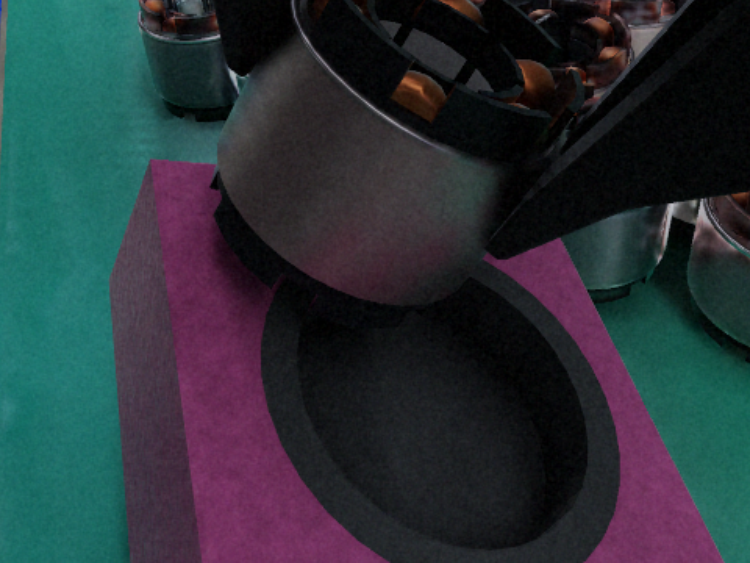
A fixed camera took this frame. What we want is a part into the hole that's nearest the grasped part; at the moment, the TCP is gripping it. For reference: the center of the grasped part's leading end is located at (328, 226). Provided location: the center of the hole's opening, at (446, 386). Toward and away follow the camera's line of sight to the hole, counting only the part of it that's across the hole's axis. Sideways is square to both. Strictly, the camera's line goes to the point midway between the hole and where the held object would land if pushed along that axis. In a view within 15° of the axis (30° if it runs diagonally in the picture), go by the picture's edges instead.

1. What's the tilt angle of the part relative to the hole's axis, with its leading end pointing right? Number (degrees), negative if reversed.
-1
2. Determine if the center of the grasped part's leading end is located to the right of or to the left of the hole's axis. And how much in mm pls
Left, 29.0 mm
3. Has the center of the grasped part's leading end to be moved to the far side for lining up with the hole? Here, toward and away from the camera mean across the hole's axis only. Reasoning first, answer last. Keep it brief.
Leading end at (328, 226), hole at (446, 386)
Gap along the axis ≈ 6.7 mm
Pushed straight in, it lands at (314, 252)
Its miss has a component of 31.9 px to the far side
Scale that way ≈ 4.67 px/mm
Offset = 31.9 / 4.67 = 6.8 mm
=> No
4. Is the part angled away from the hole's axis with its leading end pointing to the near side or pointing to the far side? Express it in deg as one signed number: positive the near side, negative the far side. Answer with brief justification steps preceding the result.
If it were straight, the part would be seen about 46° from end-on
It's seen about 55° from end-on
Its rear end leans 55 - 46 = 9° to the far side, so its leading end points to the near side
=> +9
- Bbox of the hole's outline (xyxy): [297, 258, 588, 549]
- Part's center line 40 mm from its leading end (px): (454, 26)
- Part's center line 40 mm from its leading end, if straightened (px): (434, 37)
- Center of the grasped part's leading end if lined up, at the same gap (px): (465, 363)
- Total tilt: 9°
